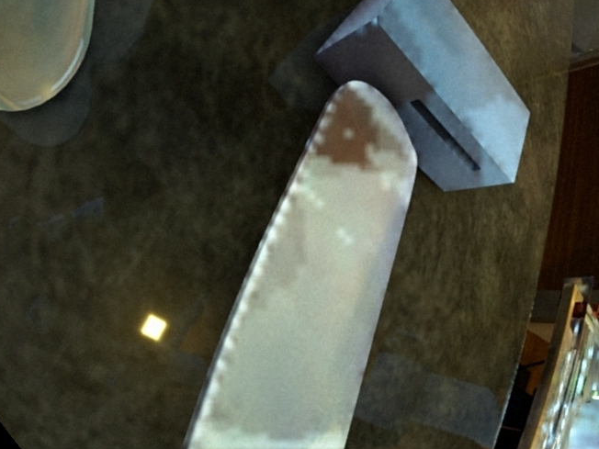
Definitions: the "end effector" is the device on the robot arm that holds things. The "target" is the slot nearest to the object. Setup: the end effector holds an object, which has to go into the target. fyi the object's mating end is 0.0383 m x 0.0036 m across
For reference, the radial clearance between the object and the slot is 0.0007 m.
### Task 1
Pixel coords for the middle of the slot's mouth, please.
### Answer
[447, 138]
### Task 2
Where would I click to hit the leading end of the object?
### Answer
[389, 107]
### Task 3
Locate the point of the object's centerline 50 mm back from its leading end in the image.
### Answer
[349, 206]
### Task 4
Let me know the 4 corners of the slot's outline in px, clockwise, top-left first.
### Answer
[408, 102], [419, 98], [482, 169], [471, 171]
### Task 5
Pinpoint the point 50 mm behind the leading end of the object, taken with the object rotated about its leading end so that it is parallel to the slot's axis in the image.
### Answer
[321, 232]
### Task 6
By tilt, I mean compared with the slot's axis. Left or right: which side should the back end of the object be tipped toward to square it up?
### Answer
Left
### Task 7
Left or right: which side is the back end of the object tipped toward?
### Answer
Right
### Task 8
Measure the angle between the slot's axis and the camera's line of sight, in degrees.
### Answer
54°
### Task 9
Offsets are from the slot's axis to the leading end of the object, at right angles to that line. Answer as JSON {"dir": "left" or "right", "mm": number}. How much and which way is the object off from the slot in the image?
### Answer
{"dir": "left", "mm": 23.3}
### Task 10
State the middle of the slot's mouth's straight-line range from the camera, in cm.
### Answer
13.7 cm
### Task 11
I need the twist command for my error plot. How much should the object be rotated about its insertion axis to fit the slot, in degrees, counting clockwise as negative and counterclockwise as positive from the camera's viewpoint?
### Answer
2°
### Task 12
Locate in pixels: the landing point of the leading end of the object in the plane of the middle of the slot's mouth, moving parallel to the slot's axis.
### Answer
[391, 103]
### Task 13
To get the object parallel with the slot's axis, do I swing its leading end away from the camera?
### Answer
no
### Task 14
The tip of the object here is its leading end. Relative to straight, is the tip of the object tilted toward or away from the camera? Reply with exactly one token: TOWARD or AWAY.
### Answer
AWAY
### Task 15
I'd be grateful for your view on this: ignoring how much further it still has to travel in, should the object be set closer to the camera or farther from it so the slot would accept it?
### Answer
farther
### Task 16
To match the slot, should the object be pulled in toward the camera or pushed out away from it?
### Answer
Pushed out
